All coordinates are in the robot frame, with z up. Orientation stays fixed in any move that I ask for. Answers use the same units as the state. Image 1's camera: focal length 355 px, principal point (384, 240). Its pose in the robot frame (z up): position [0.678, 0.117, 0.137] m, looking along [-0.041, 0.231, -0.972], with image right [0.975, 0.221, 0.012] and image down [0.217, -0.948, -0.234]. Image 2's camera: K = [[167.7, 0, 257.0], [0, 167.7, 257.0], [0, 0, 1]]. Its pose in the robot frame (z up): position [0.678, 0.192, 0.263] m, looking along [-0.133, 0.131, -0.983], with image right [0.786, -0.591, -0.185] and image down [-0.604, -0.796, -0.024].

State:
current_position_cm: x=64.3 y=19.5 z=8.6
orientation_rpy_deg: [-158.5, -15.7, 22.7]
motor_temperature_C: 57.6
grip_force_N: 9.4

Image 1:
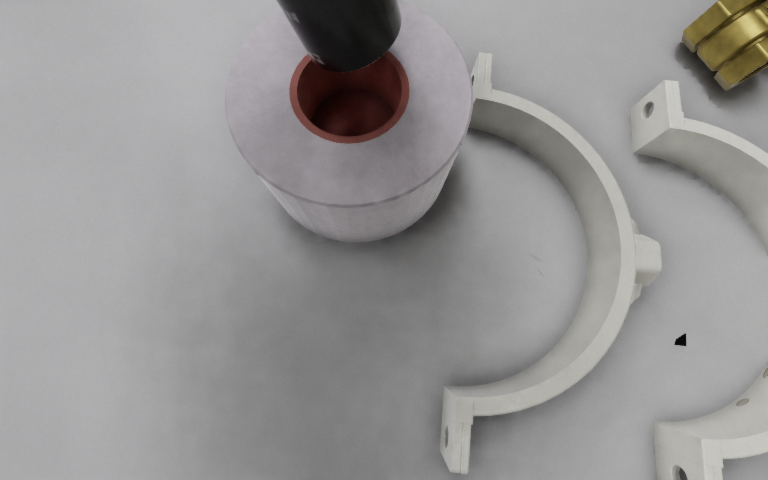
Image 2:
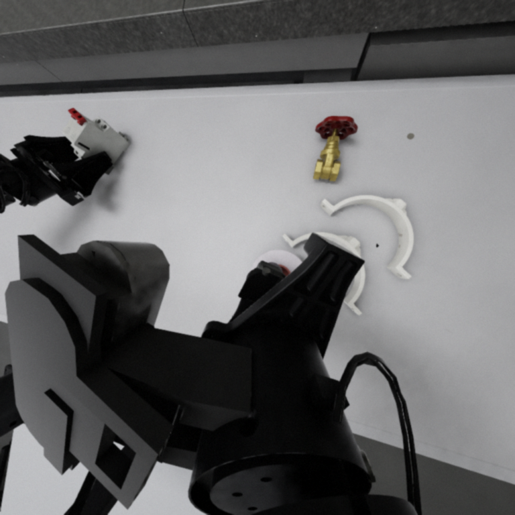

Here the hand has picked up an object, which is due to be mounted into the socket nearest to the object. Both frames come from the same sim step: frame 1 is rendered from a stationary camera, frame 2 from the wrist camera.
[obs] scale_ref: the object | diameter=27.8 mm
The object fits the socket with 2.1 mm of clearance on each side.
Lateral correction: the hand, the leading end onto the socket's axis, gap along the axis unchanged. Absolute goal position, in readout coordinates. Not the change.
x=64.3 y=18.5 z=8.6
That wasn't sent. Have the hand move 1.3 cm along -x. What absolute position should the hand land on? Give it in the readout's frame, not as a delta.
x=63.0 y=19.5 z=8.6
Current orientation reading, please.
[-158.5, -15.7, 22.7]
